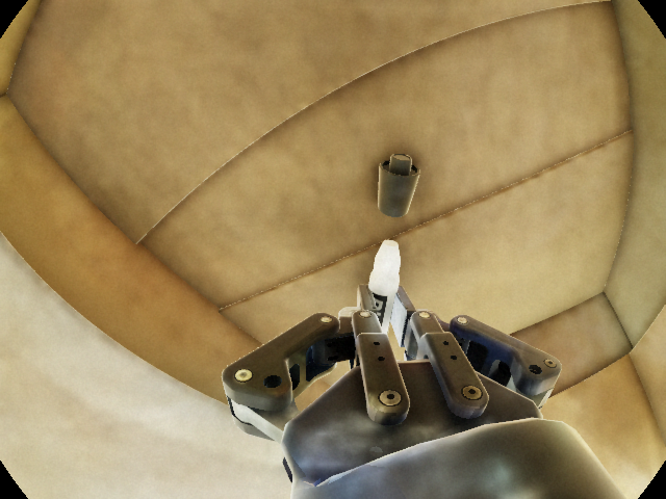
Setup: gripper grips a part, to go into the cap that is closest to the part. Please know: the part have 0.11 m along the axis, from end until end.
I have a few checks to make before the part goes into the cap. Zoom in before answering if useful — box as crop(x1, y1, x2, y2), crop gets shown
crop(340, 180, 480, 320)
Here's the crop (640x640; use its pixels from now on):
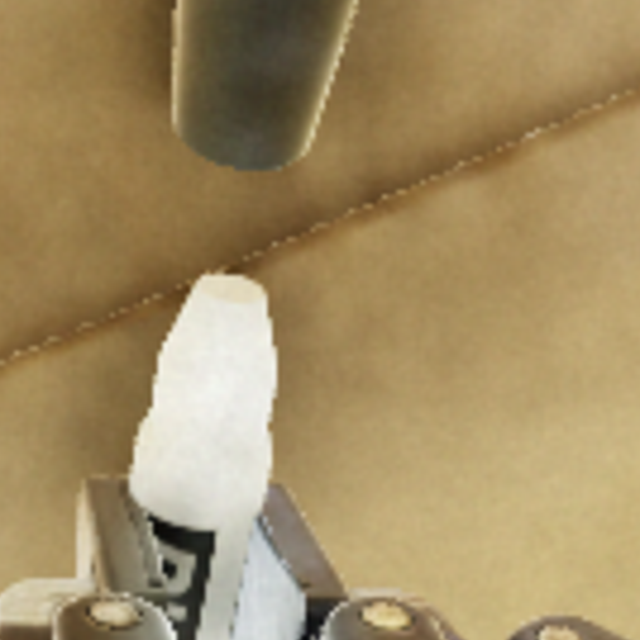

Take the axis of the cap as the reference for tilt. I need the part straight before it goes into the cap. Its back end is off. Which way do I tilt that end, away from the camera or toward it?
Away from the camera.

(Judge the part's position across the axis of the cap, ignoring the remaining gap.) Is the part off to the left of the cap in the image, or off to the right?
It's off to the right.

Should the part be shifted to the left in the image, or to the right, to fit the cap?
It should be shifted to the left.

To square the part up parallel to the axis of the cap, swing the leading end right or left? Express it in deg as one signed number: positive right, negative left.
+3

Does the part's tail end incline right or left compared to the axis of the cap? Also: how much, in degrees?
Right, 3°

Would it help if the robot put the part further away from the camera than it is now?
Yes

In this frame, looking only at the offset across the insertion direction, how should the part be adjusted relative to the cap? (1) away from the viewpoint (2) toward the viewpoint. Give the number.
1

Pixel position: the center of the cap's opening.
(241, 130)

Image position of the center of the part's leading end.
(230, 288)

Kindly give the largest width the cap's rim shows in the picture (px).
134 px

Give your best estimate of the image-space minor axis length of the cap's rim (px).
69 px

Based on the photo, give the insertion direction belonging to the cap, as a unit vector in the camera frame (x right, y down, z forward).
[0.03, -0.75, -0.66]

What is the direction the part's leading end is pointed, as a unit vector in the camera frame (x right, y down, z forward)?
[0.05, -0.90, -0.44]

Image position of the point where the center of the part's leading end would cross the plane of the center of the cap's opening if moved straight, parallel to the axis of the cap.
(259, 146)

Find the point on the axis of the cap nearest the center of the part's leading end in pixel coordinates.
(213, 271)

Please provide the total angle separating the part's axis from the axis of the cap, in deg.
15°
